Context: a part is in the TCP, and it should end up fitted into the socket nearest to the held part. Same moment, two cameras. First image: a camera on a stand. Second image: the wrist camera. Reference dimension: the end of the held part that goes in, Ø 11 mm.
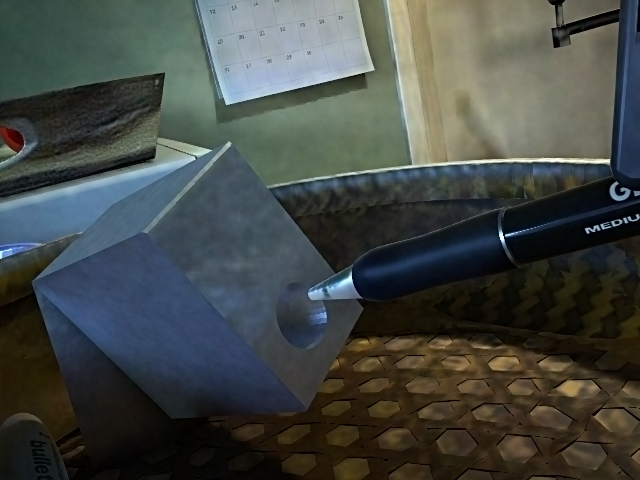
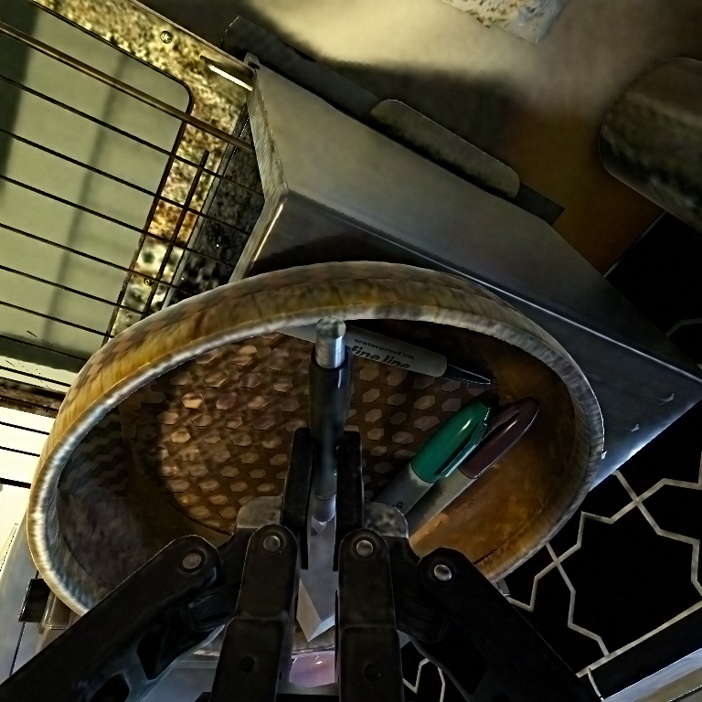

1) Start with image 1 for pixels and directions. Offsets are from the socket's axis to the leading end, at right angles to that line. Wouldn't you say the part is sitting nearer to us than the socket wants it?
Yes
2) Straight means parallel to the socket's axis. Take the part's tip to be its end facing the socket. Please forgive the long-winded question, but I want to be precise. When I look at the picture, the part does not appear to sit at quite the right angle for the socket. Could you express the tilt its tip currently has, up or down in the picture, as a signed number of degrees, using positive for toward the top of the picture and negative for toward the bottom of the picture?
-2.1°
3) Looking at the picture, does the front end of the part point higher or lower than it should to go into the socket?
lower
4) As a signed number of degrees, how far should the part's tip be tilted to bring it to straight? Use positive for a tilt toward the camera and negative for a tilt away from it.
-5.8°
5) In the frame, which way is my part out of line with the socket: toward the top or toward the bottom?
top
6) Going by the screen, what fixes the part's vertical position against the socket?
Bring it lower
